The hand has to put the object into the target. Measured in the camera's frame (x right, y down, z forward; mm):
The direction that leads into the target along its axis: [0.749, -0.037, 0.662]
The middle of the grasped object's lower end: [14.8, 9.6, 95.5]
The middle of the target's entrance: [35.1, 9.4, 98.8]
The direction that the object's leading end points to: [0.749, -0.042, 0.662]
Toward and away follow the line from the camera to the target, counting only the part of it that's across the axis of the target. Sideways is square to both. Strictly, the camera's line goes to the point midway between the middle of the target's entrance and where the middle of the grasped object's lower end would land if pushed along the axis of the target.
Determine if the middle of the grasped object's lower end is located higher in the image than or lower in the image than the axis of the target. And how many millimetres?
3 mm higher

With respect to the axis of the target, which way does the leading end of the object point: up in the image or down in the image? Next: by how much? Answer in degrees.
0 degrees

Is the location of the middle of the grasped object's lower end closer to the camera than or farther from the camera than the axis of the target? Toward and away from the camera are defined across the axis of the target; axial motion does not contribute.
Farther
